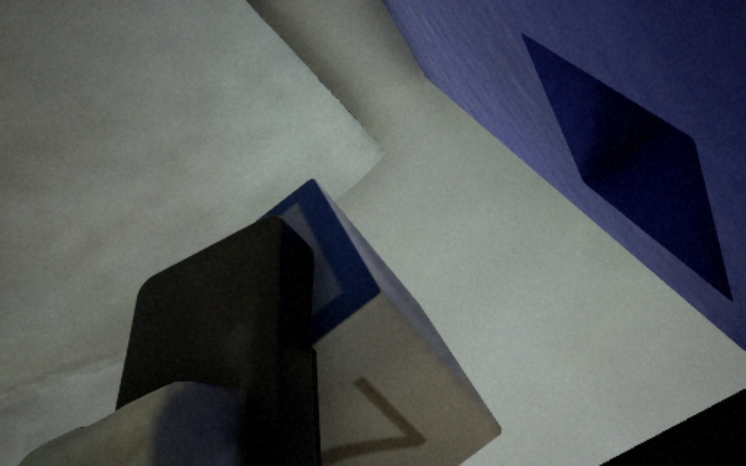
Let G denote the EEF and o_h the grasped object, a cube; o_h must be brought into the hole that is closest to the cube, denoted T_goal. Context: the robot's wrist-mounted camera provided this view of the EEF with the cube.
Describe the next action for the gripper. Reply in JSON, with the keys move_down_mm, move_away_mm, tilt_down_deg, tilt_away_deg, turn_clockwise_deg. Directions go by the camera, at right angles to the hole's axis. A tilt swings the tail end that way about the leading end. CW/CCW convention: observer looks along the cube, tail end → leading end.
{"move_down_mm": 3.5, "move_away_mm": -0.4, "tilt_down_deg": 0, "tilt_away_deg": -1, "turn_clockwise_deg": 9}
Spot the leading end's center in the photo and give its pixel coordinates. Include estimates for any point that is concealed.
[404, 298]
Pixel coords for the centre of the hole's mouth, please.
[625, 165]
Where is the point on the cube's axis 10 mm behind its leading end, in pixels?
[344, 344]
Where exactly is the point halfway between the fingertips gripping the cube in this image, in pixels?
[300, 328]
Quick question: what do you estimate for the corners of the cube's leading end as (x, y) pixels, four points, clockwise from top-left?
[312, 174], [419, 304], [506, 434], [381, 289]
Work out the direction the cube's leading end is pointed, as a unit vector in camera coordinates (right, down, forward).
[0.79, -0.61, -0.04]
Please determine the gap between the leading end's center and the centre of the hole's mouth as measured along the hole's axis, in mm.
33 mm
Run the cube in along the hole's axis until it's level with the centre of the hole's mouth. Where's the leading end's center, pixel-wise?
[607, 145]
